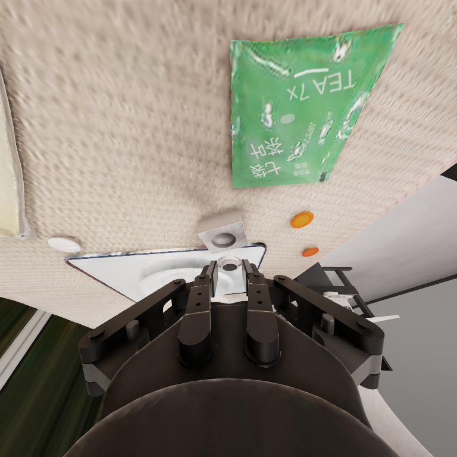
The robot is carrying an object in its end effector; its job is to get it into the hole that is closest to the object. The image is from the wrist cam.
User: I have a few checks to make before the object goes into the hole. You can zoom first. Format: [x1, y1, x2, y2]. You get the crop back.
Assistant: [160, 190, 260, 290]
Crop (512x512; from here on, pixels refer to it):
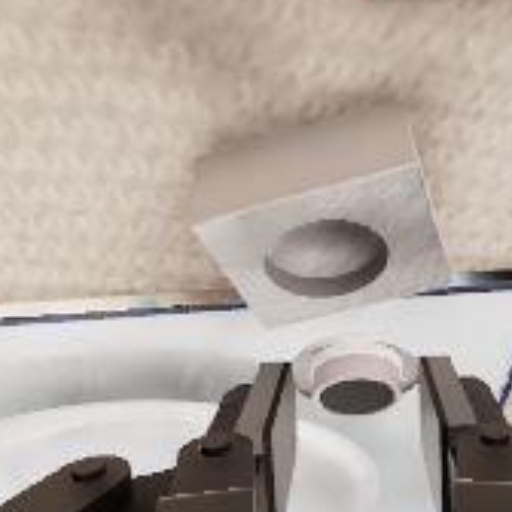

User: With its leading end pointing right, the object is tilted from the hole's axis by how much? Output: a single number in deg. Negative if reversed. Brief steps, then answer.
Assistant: Leading end at (354, 353)
10 mm back along its center line: (356, 394)
If it were straight, that would be at (359, 394)
The difference has a component of 3.0 px left
At about 4.63 px/mm, that's 3.0 / 4.63 = 0.6 mm
Its back end leans asin(0.6 / 10) = 3° that way, so its leading end points right
Answer: 3

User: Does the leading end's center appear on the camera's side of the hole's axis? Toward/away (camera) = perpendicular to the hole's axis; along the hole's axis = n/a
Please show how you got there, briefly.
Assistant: Leading end at (354, 353), hole at (326, 261)
Gap along the axis ≈ 22.6 mm
Pushed straight in, it lands at (345, 273)
Its miss has a component of 14.0 px away from the camera
Scale that way ≈ 2.47 px/mm
Offset = 14.0 / 2.47 = 5.7 mm
Answer: No
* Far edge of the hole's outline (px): (331, 297)
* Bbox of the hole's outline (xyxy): [263, 220, 388, 297]
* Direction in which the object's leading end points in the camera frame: [-0.04, -0.73, 0.68]
